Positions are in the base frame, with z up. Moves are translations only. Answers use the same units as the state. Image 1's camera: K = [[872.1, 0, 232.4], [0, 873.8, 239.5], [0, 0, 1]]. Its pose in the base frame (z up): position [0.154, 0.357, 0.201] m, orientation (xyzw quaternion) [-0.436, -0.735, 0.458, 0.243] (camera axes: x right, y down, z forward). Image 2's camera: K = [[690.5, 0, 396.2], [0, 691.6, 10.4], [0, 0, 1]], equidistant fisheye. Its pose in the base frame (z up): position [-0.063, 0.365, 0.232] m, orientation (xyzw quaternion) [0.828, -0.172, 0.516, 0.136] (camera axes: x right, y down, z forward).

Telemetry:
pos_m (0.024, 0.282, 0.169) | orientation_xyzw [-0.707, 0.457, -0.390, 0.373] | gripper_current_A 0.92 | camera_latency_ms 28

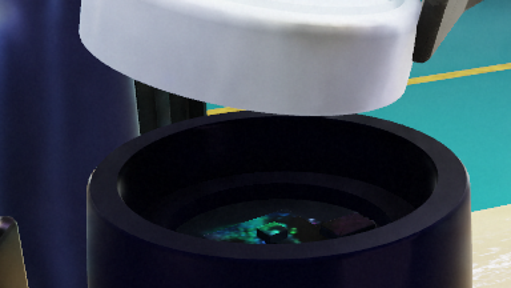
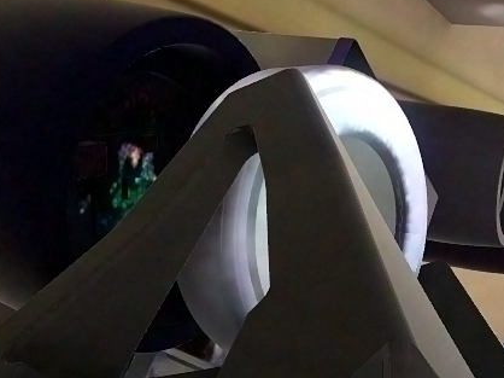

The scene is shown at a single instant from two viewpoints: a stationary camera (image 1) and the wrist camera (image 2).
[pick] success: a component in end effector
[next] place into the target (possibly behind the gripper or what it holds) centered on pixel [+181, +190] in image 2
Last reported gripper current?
0.92 A
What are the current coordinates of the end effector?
(0.024, 0.282, 0.169)
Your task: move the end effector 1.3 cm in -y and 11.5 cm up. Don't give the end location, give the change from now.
(0.000, -0.013, 0.115)
